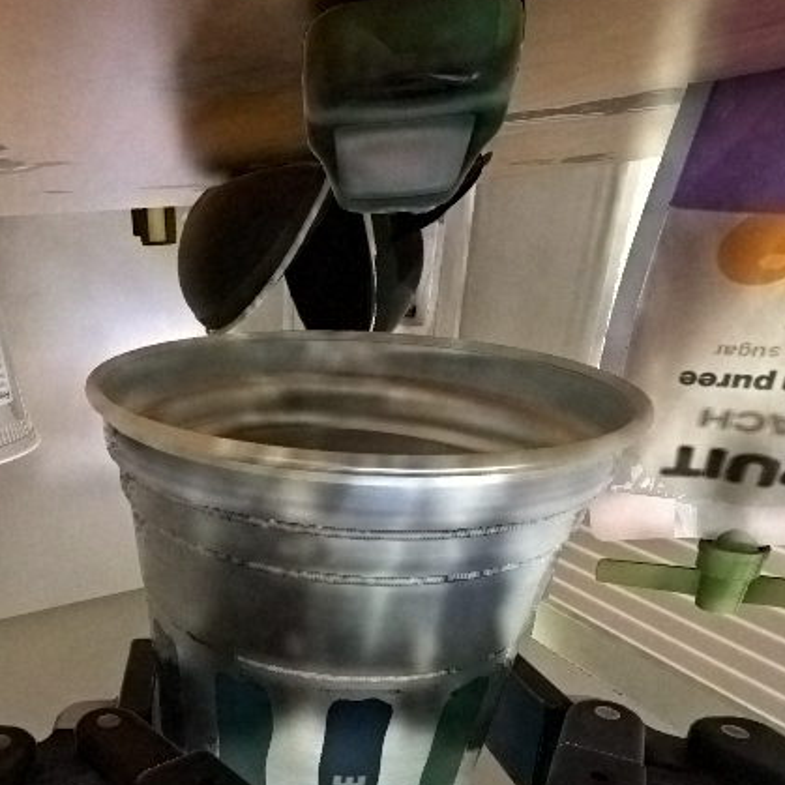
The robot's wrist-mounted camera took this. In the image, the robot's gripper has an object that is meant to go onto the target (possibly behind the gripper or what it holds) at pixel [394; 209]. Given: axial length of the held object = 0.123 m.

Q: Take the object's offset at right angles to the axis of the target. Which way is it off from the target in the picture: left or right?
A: Left
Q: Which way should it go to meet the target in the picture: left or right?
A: Right
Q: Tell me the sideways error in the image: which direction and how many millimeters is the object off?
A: Left, 5.5 mm
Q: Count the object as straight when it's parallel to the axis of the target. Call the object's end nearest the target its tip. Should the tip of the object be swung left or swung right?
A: It should be swung left.
